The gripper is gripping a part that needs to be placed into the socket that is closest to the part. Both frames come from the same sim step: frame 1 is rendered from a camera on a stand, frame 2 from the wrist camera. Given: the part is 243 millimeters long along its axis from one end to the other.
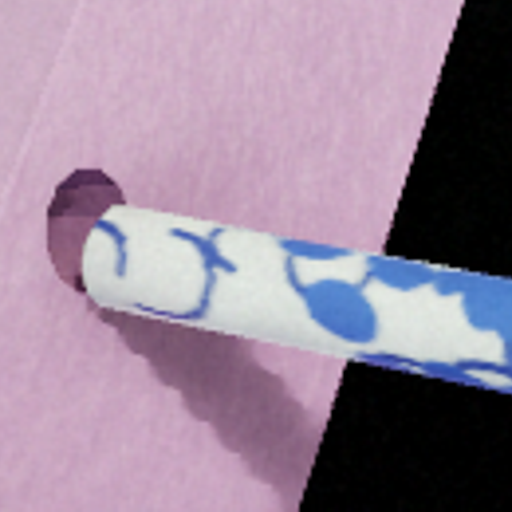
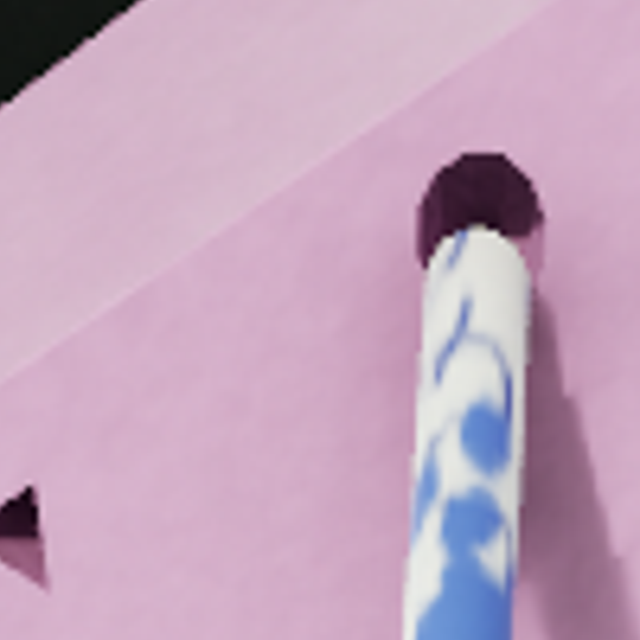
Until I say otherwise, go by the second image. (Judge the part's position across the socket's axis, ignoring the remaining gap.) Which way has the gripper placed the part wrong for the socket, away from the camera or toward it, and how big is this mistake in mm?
Away from the camera, 2 mm.

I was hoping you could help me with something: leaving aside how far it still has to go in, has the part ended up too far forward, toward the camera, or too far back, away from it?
back

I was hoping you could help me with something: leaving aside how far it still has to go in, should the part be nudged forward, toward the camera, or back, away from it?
forward

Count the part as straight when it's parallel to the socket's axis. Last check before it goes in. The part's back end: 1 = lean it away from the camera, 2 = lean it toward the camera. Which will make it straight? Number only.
2
